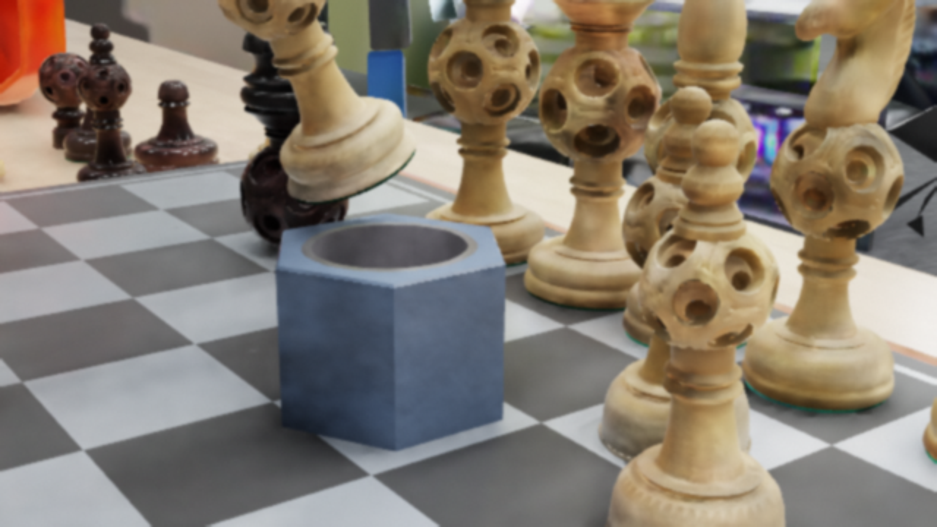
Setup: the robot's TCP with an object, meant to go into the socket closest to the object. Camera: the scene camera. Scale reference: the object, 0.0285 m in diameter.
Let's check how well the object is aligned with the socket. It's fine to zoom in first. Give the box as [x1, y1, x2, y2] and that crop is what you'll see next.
[200, 0, 610, 410]
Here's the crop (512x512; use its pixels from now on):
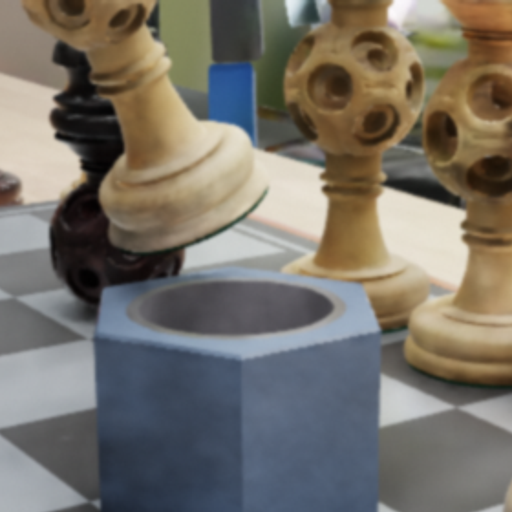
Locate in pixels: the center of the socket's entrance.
(236, 306)
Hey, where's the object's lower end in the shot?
(191, 209)
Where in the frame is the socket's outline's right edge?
(333, 304)
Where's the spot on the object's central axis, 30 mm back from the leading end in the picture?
(121, 47)
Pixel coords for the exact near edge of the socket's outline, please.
(237, 336)
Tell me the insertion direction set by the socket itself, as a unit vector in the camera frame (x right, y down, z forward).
[-0.01, 0.95, 0.30]
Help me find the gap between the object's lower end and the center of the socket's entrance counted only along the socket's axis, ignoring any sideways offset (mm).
12.2 mm
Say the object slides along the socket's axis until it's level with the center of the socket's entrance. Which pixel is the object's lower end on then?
(192, 280)
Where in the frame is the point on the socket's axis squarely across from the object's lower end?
(235, 232)
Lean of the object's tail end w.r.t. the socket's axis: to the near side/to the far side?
near side
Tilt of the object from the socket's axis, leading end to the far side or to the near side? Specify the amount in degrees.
far side, 12 degrees
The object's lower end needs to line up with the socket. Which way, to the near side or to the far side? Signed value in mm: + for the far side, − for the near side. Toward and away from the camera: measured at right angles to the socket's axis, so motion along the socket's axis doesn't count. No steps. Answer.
-16.0
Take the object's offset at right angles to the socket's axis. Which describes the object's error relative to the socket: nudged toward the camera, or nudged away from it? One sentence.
It's nudged away from the camera.
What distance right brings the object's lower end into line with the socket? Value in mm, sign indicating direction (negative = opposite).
7.1
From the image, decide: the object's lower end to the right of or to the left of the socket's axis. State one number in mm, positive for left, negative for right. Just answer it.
7.1
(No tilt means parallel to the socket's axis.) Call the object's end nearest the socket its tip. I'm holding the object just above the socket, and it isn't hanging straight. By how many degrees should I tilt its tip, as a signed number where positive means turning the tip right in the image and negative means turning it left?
-20°
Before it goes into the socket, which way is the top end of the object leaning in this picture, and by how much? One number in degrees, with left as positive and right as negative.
20°
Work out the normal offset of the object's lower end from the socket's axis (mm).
17.5 mm
